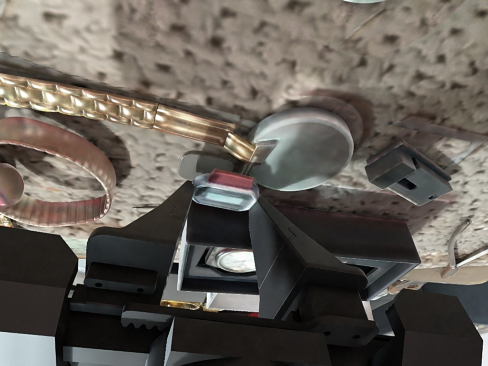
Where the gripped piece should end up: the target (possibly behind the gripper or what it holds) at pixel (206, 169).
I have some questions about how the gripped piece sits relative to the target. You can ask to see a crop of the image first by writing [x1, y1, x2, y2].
[140, 100, 310, 270]
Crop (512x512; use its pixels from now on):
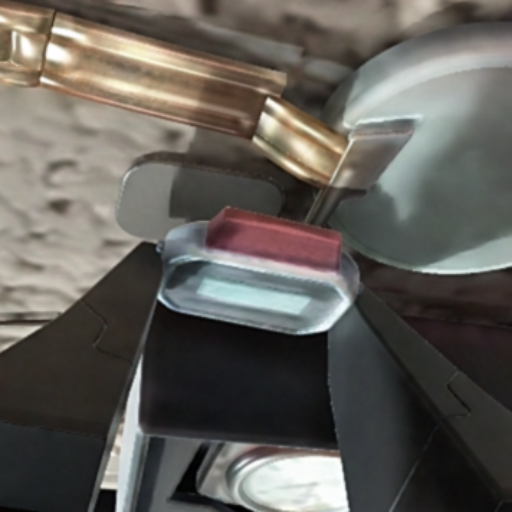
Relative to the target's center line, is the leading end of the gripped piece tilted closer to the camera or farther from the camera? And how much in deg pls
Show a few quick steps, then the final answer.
Leading end at (257, 261)
10 mm back along its center line: (250, 312)
If it were straight, that would be at (258, 306)
The difference has a component of 6.6 px farther from the camera
At about 3.19 px/mm, that's 6.6 / 3.19 = 2.1 mm
Its rear end leans asin(2.1 / 10) = 12° that way, so its leading end points closer to the camera
Answer: 12 degrees closer
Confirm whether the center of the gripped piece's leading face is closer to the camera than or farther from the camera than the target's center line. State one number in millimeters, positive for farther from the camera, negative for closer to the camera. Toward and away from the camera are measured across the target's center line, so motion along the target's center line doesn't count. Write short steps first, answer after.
Leading end at (257, 261), target at (199, 209)
Gap along the axis ≈ 10.2 mm
Pushed straight on, it lands at (256, 218)
Its miss has a component of 8.1 px farther from the camera
Scale that way ≈ 3.4 px/mm
Offset = 8.1 / 3.4 = 2.4 mm
Answer: 2.4
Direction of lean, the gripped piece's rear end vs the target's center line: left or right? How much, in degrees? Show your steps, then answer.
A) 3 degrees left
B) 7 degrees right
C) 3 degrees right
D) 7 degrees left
Leading end at (257, 261)
10 mm back along its center line: (250, 312)
If it were straight, that would be at (258, 306)
The difference has a component of 7.1 px left
At about 5.65 px/mm, that's 7.1 / 5.65 = 1.3 mm
Its rear end leans asin(1.3 / 10) = 7° that way, so its leading end points right
Answer: D
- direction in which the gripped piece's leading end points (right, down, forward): [0.09, -0.89, 0.44]
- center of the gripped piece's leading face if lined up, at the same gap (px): (198, 253)
